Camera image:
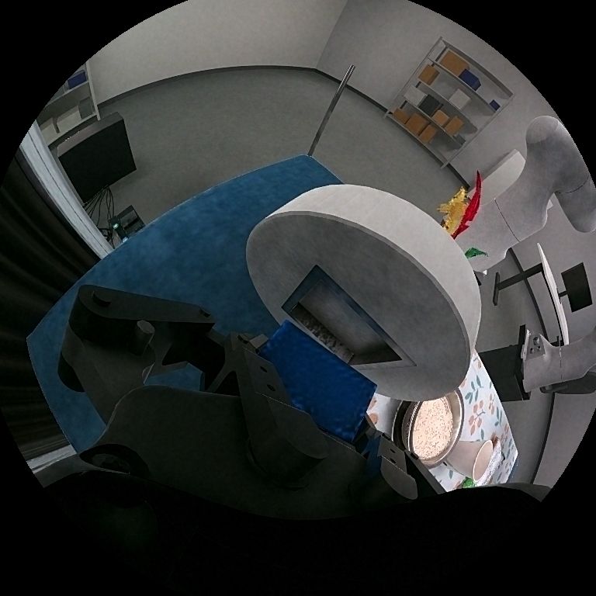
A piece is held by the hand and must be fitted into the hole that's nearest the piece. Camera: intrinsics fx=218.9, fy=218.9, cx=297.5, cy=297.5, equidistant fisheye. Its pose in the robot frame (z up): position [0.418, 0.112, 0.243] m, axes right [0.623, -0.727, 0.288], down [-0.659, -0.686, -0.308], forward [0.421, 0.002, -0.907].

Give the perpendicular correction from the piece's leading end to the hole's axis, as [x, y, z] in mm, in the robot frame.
[0.0, 3.7, 9.3]
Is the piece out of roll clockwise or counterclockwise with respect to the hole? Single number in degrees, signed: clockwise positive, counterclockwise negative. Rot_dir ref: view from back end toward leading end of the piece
-6
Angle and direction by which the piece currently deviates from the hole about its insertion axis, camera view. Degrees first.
6° counterclockwise
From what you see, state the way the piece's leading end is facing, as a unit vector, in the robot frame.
[0.98, 0.06, -0.20]
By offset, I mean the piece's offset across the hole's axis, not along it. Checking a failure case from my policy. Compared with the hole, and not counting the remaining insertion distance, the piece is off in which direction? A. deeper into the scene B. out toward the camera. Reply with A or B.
A
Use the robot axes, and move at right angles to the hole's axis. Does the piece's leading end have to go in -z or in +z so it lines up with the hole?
+z
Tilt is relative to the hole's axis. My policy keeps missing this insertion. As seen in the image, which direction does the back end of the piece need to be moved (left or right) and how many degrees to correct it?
Left, 6 degrees
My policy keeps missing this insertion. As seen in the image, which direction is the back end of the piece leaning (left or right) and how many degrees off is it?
Right, 6 degrees
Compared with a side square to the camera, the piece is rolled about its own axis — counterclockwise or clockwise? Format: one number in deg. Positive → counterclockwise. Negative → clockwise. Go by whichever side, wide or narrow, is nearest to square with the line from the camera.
-12
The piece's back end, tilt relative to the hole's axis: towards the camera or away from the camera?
Towards
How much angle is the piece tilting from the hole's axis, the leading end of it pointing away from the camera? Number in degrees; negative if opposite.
10
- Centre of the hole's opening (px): (337, 332)
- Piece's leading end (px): (312, 368)
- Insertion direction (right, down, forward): [0.62, -0.66, 0.42]
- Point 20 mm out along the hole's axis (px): (319, 356)
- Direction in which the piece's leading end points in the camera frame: [0.51, -0.62, 0.60]
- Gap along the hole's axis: 2.7 cm
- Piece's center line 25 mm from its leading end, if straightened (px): (287, 398)
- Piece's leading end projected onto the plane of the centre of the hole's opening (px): (335, 338)
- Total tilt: 12°
